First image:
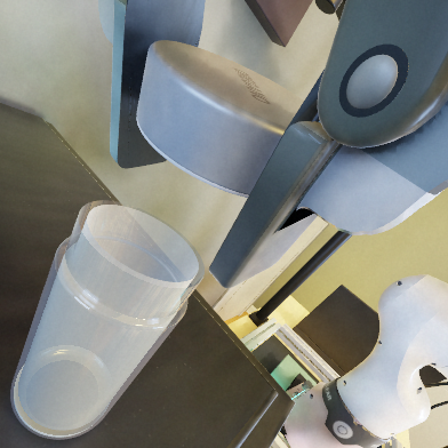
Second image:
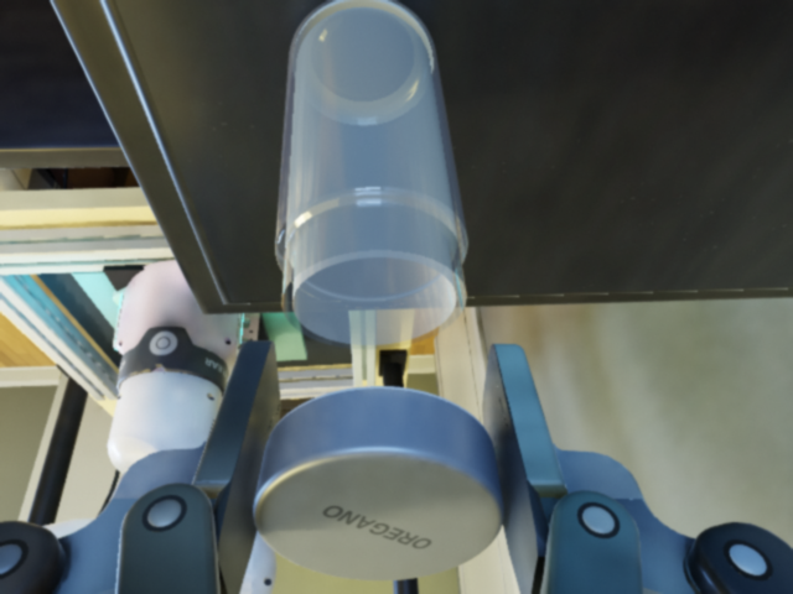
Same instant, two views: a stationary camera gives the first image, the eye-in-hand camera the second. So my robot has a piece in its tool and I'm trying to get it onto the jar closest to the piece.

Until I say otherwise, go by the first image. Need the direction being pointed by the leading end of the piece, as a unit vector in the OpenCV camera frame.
[-0.32, 0.61, 0.72]
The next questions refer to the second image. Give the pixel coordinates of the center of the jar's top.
(372, 261)
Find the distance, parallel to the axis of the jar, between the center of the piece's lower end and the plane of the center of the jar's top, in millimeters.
43 mm
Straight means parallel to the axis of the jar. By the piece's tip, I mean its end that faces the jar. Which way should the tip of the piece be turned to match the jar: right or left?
Left
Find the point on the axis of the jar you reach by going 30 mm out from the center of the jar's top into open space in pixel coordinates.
(377, 383)
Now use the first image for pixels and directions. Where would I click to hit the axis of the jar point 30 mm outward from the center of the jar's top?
(178, 185)
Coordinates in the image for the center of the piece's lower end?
(222, 146)
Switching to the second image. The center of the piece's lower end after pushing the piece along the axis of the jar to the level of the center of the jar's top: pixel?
(372, 281)
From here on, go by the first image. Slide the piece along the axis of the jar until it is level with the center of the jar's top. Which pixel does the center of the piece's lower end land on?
(149, 267)
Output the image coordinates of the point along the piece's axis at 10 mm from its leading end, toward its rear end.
(241, 103)
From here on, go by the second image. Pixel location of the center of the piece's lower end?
(380, 460)
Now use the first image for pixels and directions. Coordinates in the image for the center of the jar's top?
(131, 269)
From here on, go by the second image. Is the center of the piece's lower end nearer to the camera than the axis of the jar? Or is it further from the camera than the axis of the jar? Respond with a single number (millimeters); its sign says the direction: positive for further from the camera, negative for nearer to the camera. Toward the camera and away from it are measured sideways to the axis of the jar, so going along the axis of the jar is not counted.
8
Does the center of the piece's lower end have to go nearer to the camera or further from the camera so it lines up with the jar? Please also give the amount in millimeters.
nearer, 8 mm
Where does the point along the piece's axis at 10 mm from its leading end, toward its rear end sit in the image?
(379, 507)
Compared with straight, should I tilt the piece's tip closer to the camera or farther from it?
Closer to the camera.
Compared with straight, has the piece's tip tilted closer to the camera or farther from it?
Farther from the camera.
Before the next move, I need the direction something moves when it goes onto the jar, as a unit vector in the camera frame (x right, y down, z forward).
[-0.06, -0.84, 0.54]
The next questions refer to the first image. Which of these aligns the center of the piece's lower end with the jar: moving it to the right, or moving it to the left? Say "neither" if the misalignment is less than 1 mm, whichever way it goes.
left
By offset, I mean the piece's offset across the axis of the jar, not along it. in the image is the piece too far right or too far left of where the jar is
too far right
